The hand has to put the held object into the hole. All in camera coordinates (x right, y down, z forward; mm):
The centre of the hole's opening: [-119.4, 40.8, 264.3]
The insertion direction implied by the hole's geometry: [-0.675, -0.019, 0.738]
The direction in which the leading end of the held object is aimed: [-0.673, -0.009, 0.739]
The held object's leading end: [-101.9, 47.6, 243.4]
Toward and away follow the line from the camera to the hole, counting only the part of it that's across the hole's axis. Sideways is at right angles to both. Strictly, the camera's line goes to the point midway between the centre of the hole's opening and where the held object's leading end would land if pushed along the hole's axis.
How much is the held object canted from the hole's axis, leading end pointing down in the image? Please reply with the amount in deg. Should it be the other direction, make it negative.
0
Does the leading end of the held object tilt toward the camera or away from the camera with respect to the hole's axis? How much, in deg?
0 deg
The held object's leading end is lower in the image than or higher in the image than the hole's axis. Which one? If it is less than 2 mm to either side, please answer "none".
Lower
